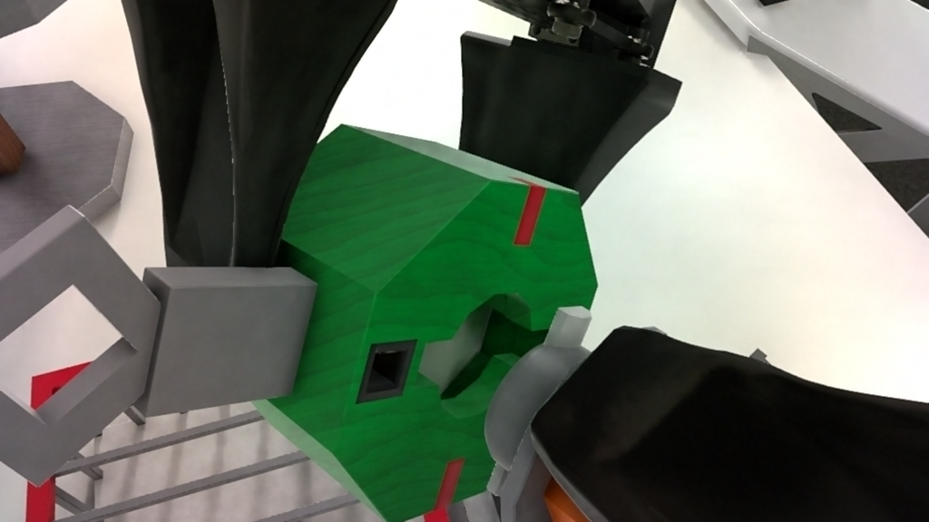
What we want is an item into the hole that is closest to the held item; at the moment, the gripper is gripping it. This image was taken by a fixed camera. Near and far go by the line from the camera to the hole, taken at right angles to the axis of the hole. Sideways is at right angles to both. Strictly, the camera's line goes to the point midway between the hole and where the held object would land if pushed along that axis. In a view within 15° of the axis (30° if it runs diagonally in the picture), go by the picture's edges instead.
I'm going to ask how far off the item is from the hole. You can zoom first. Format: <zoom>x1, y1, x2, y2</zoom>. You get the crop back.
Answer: <zoom>370, 192, 700, 522</zoom>
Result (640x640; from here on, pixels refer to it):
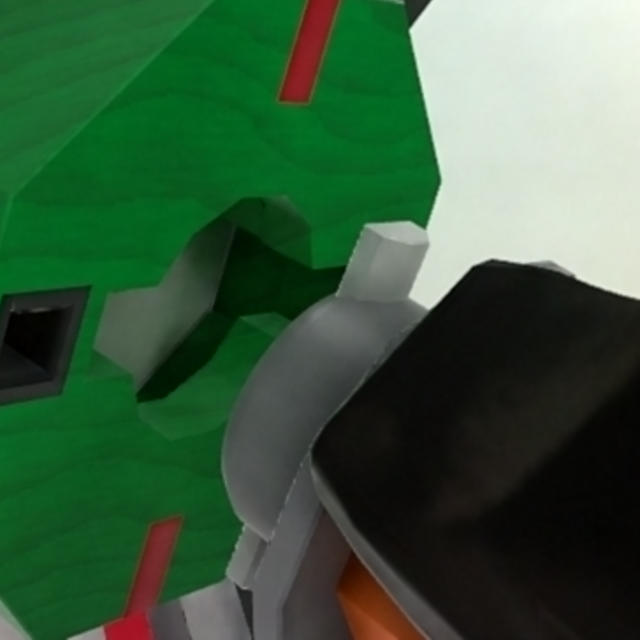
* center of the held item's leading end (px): (306, 393)
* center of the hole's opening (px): (226, 318)
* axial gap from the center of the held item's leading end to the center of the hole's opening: 14.0 mm
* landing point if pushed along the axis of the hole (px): (190, 326)
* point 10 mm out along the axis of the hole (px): (307, 363)
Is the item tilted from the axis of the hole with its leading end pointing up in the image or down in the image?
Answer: up
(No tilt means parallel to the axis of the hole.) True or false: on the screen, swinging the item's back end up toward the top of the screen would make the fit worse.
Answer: False
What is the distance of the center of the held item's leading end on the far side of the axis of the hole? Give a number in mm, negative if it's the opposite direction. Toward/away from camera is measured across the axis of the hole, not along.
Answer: -4.9
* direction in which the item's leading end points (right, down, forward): [-0.68, -0.42, 0.60]
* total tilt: 5°
